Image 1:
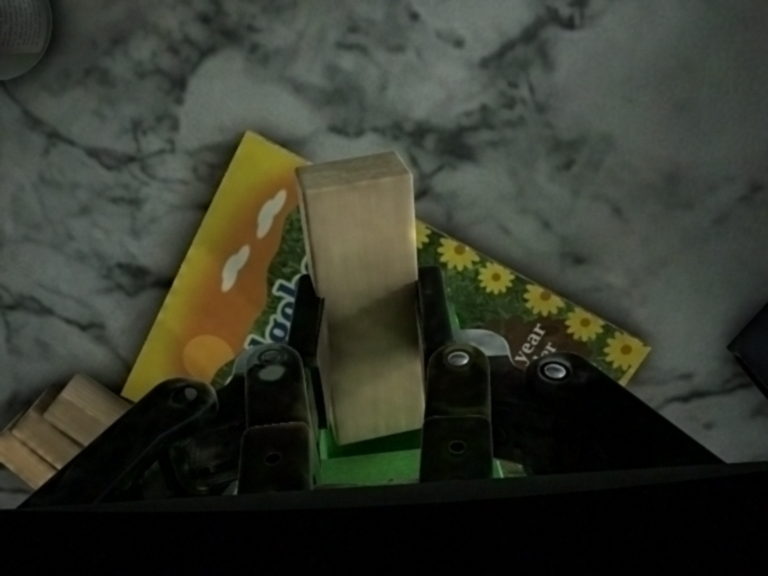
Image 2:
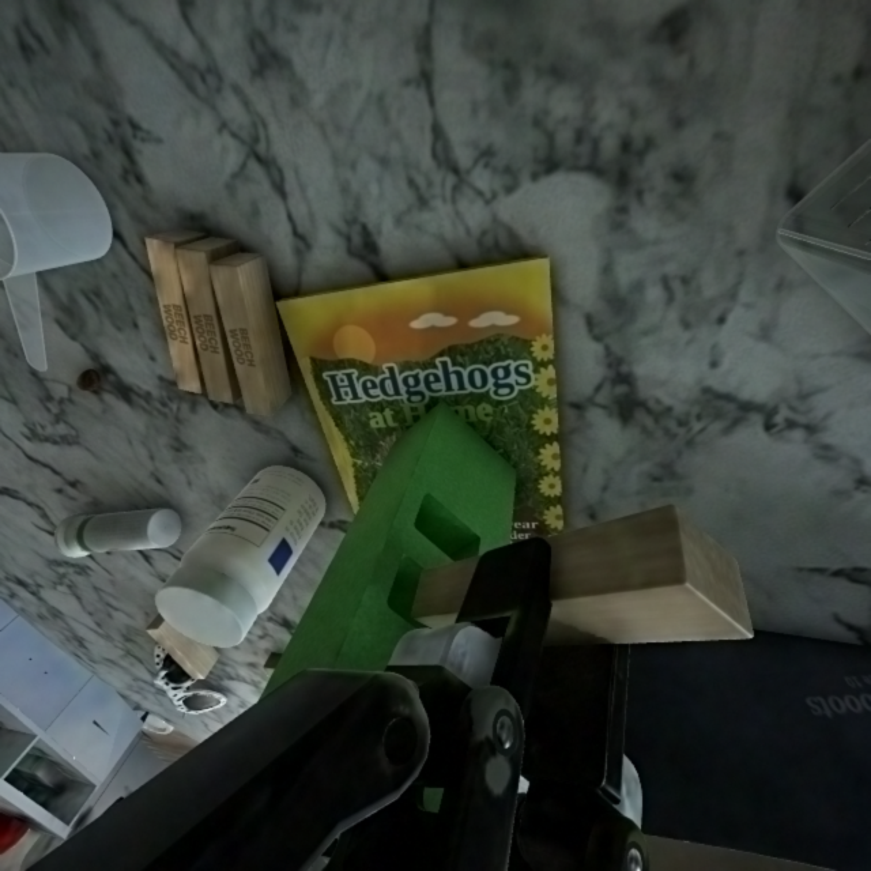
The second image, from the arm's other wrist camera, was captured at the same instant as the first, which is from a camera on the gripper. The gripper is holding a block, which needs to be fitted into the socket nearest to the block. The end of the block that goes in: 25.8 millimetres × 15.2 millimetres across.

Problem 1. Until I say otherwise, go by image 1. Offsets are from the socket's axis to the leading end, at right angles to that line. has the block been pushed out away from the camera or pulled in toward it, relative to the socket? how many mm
pulled in toward the camera, 2.8 mm
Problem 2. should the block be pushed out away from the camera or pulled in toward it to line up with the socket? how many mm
pushed out away from the camera, 2.8 mm
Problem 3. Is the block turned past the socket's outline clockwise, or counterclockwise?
counterclockwise
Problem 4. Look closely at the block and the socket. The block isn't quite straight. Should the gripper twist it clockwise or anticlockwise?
clockwise
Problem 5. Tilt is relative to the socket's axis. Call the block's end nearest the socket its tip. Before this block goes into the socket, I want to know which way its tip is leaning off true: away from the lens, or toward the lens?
Away from the lens
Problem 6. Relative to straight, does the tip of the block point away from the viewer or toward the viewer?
away
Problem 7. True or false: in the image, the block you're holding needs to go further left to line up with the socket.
True
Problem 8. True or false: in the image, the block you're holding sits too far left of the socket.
False
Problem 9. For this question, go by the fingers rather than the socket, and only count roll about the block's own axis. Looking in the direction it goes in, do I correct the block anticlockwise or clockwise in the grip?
clockwise
